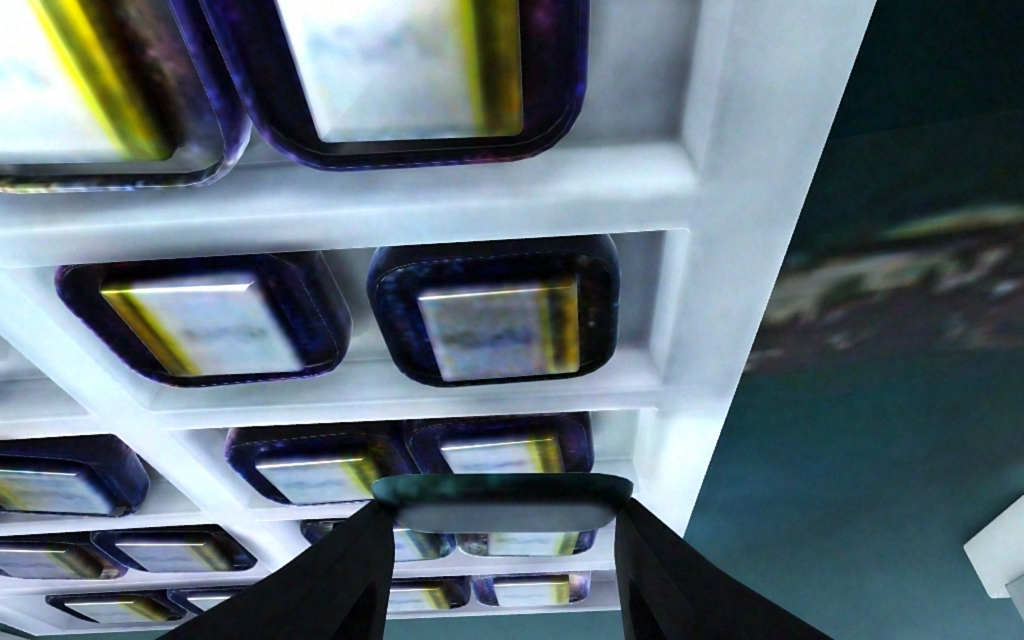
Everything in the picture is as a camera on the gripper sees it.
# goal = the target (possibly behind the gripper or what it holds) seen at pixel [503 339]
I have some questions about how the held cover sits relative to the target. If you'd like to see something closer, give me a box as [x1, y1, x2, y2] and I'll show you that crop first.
[300, 220, 720, 640]
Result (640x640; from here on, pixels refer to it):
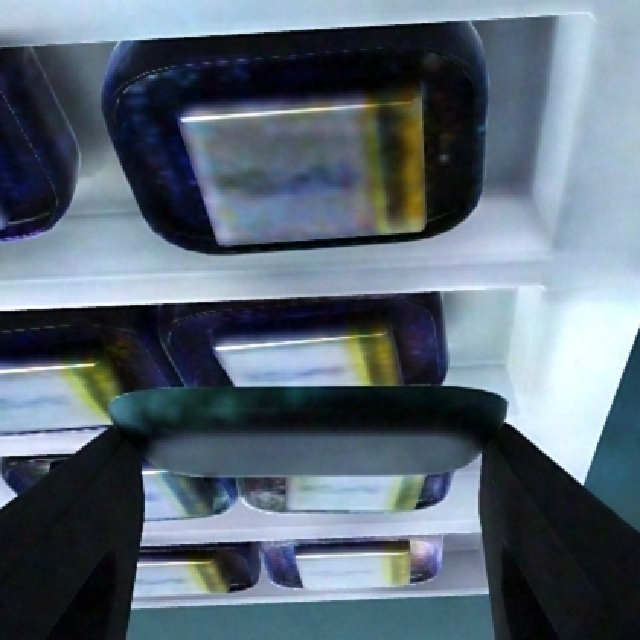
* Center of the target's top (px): [310, 182]
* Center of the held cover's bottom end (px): [310, 423]
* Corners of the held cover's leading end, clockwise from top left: [88, 387], [524, 383], [474, 450], [153, 453]
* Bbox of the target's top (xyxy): [171, 97, 427, 252]
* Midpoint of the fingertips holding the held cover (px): [310, 463]
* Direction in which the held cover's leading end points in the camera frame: [-0.01, -0.88, 0.48]
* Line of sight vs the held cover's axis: 78 degrees

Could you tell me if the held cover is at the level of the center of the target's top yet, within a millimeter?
No
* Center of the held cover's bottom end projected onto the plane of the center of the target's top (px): [308, 268]

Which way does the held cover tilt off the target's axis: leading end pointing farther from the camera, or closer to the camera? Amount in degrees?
Closer, 13 degrees

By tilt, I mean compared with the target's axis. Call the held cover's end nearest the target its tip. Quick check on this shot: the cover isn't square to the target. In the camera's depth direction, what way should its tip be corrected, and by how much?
Away from the camera, 13°

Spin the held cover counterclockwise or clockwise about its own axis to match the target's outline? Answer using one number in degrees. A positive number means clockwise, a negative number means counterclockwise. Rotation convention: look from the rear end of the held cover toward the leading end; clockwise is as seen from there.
-5

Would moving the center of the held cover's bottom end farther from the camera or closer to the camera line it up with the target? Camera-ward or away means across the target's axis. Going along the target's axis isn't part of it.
Closer

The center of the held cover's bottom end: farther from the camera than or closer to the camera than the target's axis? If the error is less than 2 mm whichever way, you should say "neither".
Farther

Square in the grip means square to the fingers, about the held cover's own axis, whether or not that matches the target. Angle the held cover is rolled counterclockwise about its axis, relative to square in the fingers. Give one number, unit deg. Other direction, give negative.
0

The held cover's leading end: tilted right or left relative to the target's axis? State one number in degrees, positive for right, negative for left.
1

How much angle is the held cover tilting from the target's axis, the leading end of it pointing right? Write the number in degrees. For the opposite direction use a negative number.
1
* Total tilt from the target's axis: 13 degrees
